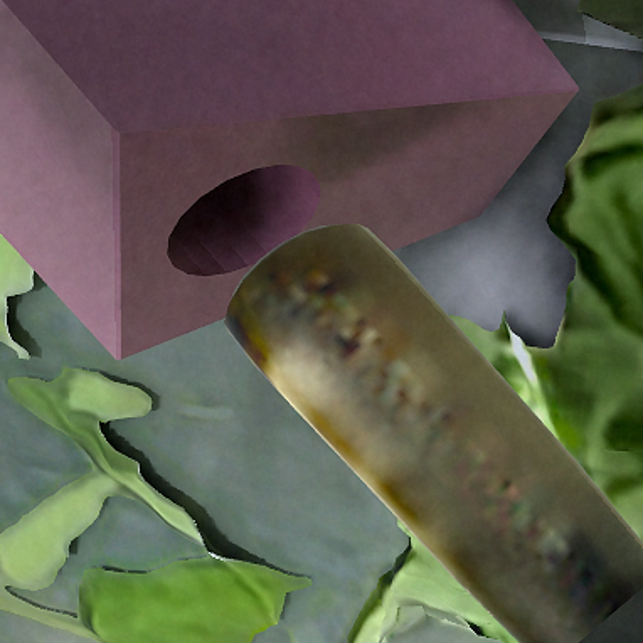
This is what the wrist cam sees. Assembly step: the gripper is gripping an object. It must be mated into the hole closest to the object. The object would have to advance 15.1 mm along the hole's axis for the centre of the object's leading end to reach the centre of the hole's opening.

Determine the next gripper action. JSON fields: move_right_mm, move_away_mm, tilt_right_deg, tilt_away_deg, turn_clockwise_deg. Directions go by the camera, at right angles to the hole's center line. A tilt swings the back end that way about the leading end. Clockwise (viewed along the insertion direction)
{"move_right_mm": -0.3, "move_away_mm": 11.6, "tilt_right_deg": -2, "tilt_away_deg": 0, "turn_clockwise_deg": 0}
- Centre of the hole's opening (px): (251, 224)
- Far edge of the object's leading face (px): (312, 292)
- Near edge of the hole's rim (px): (217, 185)
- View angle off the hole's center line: 63 degrees
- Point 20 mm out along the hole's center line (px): (329, 315)
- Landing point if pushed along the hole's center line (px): (225, 190)
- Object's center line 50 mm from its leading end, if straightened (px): (507, 520)
